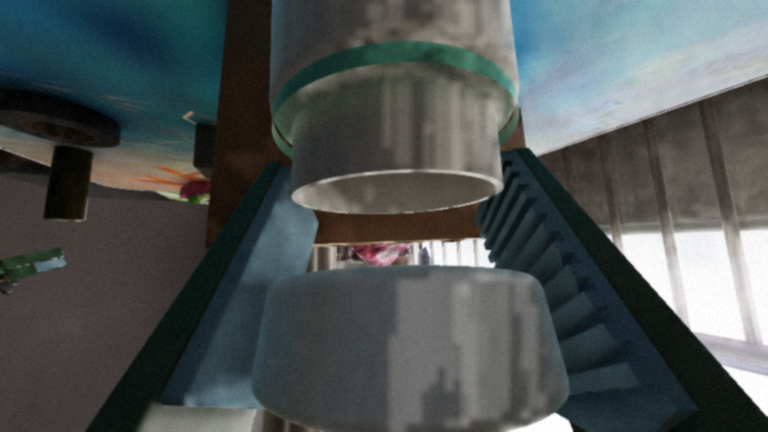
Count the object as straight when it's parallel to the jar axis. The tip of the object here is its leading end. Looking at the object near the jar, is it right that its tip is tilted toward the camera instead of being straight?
No

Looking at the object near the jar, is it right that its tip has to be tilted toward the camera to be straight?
Yes

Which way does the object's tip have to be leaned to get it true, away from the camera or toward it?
Toward
